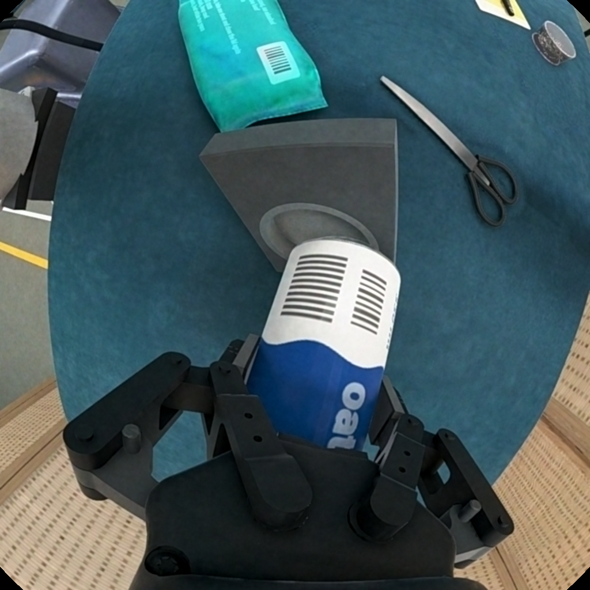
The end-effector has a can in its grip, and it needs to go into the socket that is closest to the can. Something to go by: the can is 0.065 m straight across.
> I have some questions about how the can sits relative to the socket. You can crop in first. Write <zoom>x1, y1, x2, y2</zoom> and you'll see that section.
<zoom>140, 180, 500, 540</zoom>
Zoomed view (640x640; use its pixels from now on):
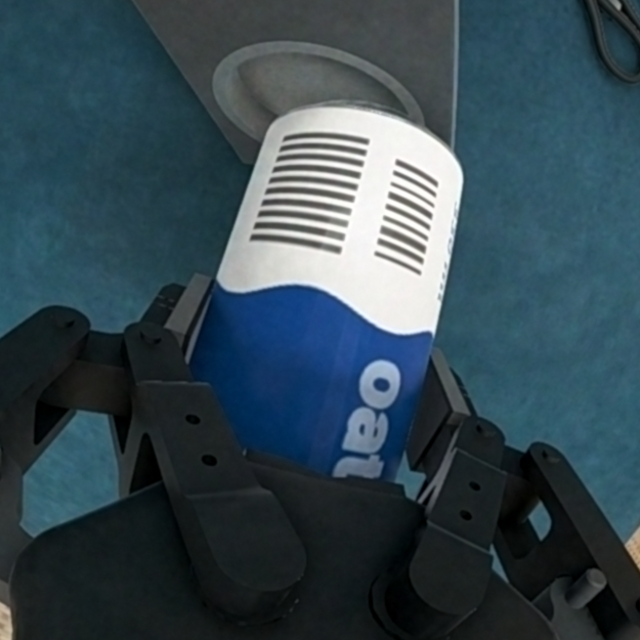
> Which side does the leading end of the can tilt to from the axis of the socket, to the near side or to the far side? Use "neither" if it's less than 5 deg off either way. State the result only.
neither
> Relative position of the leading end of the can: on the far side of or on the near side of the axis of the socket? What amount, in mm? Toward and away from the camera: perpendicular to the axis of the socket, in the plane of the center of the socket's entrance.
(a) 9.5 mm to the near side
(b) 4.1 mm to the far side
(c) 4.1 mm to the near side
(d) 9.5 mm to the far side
c
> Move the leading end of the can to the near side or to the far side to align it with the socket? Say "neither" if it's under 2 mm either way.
far side
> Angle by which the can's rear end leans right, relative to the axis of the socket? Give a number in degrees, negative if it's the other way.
-0.7
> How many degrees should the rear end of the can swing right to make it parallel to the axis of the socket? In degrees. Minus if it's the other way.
0.7
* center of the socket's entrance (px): (316, 115)
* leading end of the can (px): (367, 145)
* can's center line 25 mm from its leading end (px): (350, 213)
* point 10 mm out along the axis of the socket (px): (308, 139)
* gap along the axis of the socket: 8.5 mm
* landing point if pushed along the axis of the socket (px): (372, 123)
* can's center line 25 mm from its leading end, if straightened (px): (351, 213)
